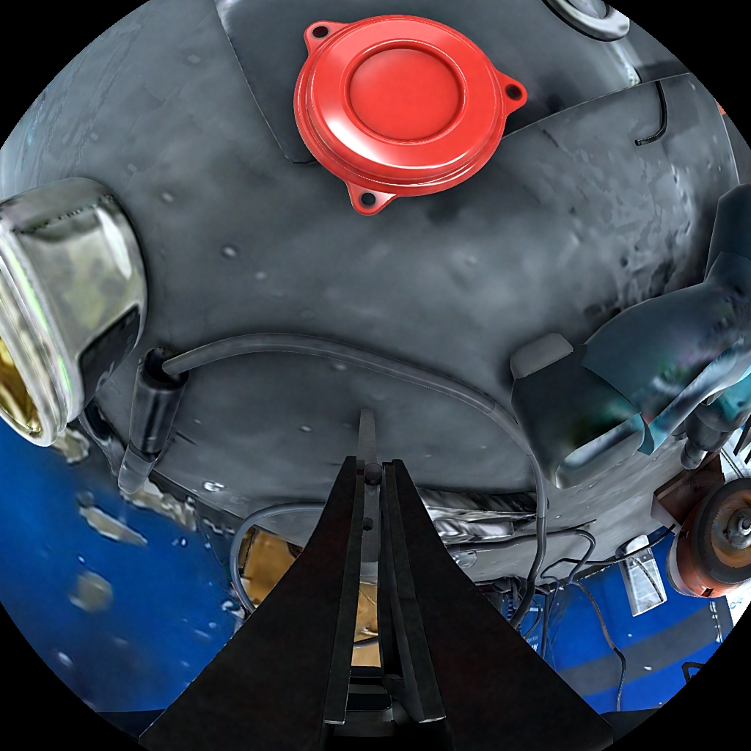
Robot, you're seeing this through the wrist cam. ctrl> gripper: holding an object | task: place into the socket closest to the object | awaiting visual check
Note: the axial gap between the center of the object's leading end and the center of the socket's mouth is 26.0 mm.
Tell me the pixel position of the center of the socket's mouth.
[366, 523]
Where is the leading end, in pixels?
[371, 490]
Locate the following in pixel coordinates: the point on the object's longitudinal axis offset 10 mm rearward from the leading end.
[372, 476]
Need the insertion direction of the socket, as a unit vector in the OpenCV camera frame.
[-0.05, 0.79, 0.62]
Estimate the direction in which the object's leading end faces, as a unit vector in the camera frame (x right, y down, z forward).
[-0.04, 0.74, 0.68]
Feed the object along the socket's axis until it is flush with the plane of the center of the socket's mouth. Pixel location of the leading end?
[368, 523]
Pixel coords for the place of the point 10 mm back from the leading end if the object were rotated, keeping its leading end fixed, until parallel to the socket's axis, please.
[372, 473]
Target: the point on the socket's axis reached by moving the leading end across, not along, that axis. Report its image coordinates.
[369, 491]
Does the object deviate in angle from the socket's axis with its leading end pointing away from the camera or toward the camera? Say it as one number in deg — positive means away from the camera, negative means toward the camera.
5
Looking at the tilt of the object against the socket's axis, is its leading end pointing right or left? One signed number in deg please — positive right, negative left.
0
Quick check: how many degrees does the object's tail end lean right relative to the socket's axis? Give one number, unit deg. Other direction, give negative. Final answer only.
0
